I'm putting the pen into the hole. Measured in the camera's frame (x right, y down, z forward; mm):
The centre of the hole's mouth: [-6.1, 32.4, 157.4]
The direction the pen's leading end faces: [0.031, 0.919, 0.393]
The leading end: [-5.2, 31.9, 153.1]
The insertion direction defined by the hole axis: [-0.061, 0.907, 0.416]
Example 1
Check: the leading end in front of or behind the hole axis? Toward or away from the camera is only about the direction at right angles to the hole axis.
In front
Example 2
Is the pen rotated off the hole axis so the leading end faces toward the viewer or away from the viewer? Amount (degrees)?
Toward, 2 deg
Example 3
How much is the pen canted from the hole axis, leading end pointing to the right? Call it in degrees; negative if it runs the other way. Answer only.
+5
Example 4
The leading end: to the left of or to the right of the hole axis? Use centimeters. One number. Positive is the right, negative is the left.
+0.08
